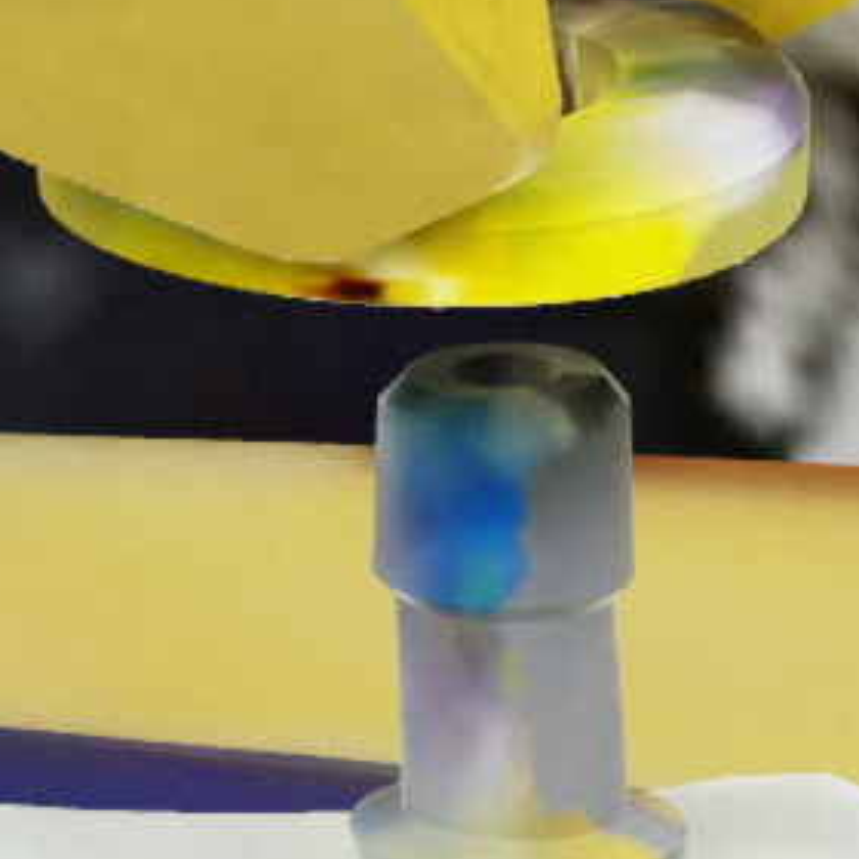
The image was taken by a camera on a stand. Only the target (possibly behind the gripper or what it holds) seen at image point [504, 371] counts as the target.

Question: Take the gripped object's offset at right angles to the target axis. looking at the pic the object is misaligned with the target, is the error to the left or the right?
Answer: to the left
